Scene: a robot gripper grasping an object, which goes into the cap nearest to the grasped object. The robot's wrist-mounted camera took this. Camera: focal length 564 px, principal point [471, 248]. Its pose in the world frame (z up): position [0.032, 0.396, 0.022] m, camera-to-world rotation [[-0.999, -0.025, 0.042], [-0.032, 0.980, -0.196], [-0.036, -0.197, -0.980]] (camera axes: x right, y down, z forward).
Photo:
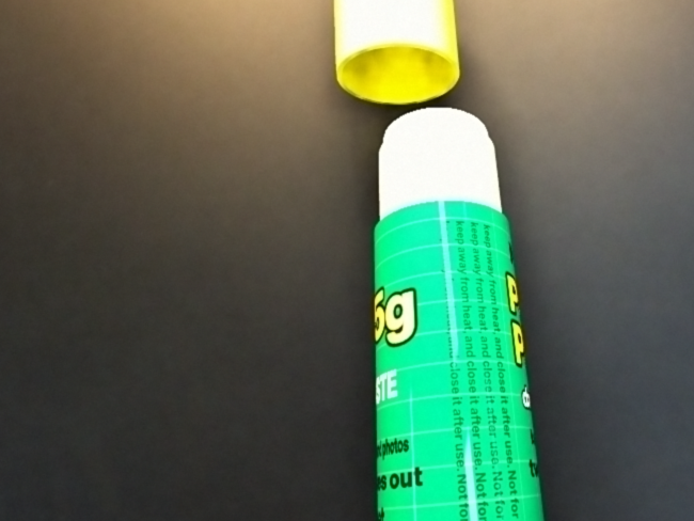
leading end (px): [436, 138]
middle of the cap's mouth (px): [398, 77]
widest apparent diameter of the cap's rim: 112 px
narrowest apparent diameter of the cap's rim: 55 px
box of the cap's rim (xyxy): [341, 46, 453, 102]
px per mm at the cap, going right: 4.1
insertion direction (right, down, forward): [-0.08, -0.98, 0.20]
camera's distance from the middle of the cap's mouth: 14.7 cm
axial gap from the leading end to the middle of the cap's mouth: 17.8 mm
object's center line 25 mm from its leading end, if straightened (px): [443, 241]
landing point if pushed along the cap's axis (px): [431, 70]
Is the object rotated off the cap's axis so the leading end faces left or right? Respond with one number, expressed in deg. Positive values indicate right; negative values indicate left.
1
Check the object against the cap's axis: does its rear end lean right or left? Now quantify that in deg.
left, 1°
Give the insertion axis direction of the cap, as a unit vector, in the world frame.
[0.11, -0.99, 0.00]
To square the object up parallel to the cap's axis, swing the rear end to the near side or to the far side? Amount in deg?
far side, 12°
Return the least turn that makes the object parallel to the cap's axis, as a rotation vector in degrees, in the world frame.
[-12, -1, -1]
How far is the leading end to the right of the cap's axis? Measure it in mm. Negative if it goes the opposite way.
8.0
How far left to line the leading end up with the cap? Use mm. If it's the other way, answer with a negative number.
8.0
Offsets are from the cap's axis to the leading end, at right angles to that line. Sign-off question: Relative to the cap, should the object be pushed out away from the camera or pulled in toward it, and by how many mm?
Out away from the camera, 2.8 mm
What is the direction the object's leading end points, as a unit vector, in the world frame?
[0.12, -0.97, -0.21]
